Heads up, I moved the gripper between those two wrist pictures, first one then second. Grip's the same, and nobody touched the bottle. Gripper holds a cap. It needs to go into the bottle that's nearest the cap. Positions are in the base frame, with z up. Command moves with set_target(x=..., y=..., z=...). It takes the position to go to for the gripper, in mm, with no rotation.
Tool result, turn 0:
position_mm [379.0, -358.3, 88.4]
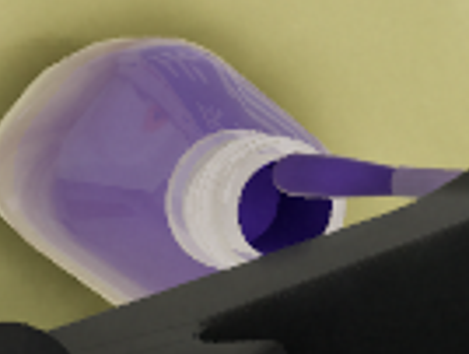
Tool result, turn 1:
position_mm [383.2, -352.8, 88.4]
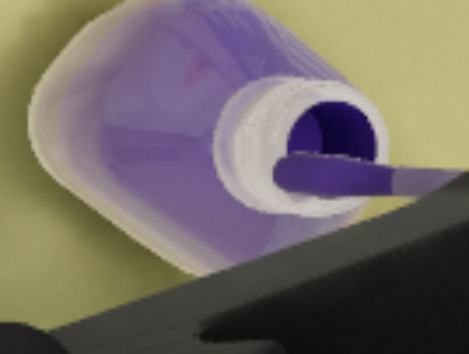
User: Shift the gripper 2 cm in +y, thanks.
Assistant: set_target(x=383.2, y=-332.8, z=88.4)
